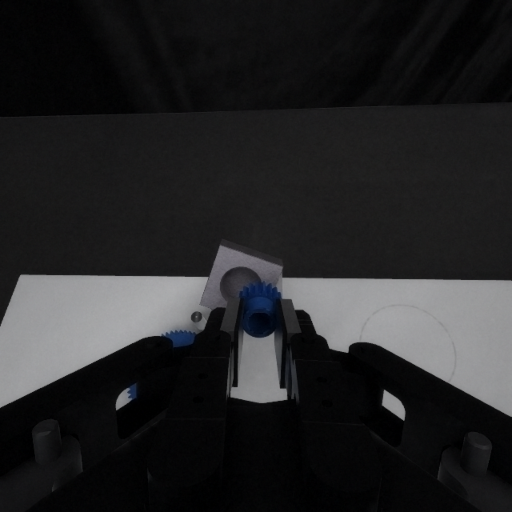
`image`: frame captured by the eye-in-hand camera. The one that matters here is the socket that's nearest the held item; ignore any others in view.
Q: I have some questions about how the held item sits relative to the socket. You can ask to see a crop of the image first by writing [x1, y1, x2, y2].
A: [190, 210, 330, 350]
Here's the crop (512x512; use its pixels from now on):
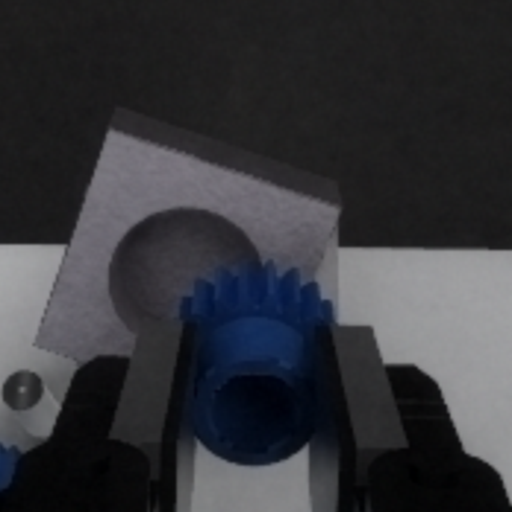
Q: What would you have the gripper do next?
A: Tilt the held item's rear end 6° toward the viewer, pivoting on its leading end. Shift the held item 10.1 mm to the left and 0.8 mm away from the viewer. Then guide it straight in.
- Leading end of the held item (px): (254, 333)
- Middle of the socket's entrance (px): (186, 281)
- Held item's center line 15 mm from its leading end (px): (255, 390)
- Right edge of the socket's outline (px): (264, 285)
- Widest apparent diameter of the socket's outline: 157 px
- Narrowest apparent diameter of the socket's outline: 145 px
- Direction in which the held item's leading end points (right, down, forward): [0.01, -0.35, 0.94]
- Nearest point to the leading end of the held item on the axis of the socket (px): (179, 335)
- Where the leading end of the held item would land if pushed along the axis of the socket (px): (253, 279)
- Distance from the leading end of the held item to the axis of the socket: 10.1 mm
